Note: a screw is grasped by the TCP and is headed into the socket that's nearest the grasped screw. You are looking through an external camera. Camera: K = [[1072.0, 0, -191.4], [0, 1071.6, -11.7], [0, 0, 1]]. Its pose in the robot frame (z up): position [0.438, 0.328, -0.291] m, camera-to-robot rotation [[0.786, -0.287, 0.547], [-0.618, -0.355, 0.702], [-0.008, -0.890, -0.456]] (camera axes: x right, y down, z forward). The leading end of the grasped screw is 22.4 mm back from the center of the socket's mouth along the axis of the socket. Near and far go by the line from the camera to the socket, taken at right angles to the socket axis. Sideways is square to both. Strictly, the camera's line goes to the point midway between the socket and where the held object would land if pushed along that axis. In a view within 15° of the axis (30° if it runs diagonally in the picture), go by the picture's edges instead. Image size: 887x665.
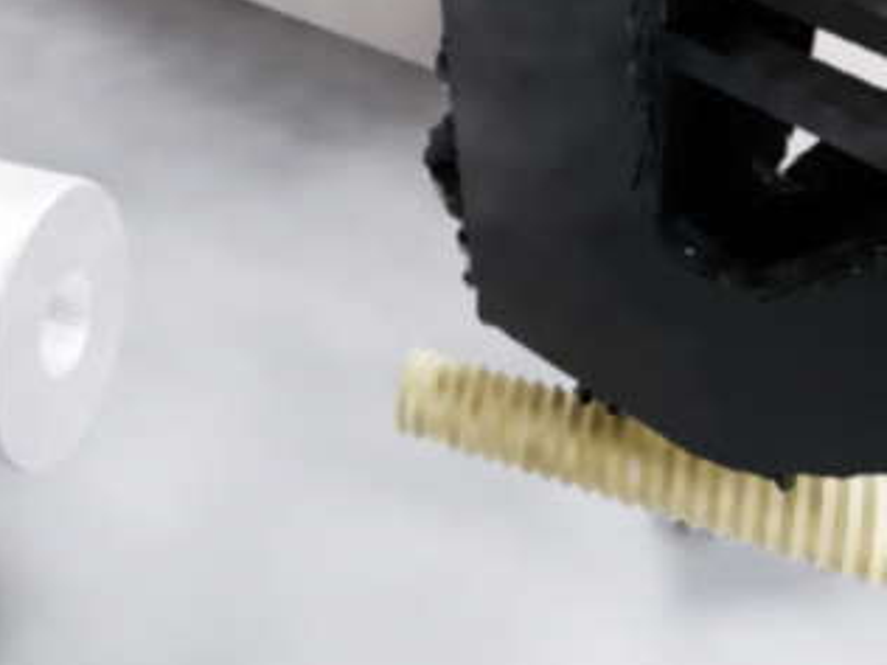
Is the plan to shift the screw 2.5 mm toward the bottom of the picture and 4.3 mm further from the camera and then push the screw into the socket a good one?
No. That move goes the wrong way. Shift the screw 2.5 mm toward the bottom of the picture and 4.3 mm nearer to the camera. Then guide it straight in.
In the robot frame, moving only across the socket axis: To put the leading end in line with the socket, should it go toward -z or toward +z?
+z
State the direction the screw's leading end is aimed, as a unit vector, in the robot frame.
[-0.19, 0.95, -0.23]
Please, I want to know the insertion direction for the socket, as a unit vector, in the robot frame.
[-0.22, 0.95, -0.22]
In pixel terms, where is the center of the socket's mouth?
(66, 324)
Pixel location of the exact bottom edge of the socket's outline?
(54, 378)
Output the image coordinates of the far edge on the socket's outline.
(88, 330)
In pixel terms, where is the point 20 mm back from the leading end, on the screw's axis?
(817, 511)
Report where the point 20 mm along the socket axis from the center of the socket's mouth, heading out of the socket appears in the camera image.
(348, 412)
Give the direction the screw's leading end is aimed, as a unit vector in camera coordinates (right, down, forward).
[-0.74, -0.08, 0.67]
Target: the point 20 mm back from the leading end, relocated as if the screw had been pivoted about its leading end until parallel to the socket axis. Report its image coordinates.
(817, 508)
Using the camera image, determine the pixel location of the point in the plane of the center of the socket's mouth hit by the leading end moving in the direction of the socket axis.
(96, 299)
